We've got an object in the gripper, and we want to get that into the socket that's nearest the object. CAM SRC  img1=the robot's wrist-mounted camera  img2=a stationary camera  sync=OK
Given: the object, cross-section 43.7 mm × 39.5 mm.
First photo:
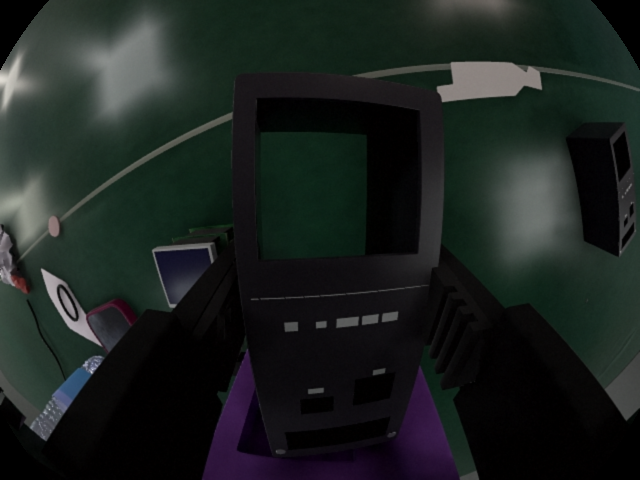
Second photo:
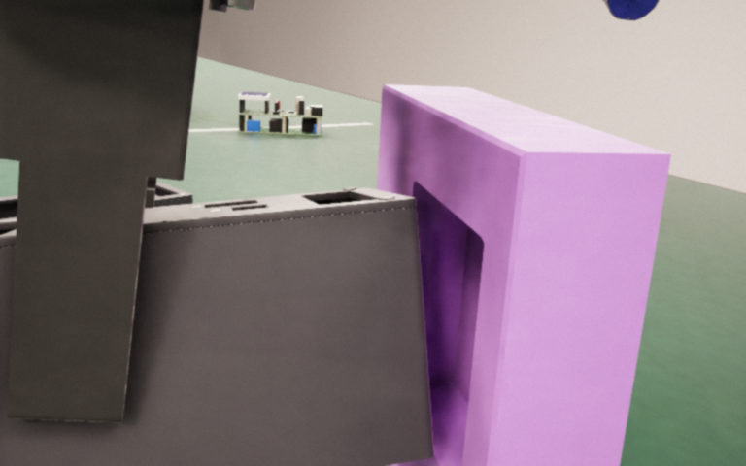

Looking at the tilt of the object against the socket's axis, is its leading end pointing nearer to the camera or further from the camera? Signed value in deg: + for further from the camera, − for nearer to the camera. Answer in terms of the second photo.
-1
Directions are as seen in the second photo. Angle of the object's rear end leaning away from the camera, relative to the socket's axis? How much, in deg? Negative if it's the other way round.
+1
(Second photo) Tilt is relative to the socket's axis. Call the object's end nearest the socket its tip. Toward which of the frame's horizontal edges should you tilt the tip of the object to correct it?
Toward the bottom edge
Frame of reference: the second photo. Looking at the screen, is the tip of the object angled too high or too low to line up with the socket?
Too high
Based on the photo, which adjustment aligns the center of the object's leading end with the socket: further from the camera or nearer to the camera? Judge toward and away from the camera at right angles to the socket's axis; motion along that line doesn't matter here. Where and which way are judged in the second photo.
nearer
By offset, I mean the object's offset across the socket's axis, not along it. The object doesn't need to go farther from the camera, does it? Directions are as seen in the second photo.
No, it doesn't.
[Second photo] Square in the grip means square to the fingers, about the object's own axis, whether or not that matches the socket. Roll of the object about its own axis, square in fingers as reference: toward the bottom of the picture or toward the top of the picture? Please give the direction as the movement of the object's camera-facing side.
up
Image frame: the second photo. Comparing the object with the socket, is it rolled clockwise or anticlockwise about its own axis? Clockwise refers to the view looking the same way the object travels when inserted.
anticlockwise
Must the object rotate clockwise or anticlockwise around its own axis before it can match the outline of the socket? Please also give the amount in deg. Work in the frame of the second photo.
11° clockwise
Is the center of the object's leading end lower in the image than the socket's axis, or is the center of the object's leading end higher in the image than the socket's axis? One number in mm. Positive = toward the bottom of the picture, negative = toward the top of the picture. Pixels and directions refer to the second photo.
-3.7
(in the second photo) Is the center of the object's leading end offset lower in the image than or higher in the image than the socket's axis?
higher
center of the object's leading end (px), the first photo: (325, 405)
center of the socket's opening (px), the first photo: (301, 409)
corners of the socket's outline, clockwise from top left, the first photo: (261, 366), (350, 370), (357, 460), (236, 451)
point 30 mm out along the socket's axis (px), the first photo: (297, 356)
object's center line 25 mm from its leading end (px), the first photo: (326, 355)
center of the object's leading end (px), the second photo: (399, 306)
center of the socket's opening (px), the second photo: (434, 326)
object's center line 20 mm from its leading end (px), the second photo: (293, 319)
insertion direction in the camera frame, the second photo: [0.98, -0.01, 0.21]
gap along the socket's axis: 4.1 mm
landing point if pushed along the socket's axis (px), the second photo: (420, 306)
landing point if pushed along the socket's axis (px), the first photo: (325, 410)
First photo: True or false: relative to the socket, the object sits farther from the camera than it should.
False
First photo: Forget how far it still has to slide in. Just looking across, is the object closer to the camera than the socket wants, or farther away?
closer
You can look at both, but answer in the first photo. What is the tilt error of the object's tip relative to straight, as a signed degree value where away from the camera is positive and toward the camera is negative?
-5°
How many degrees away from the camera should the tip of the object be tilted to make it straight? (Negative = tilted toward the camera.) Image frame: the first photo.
5°
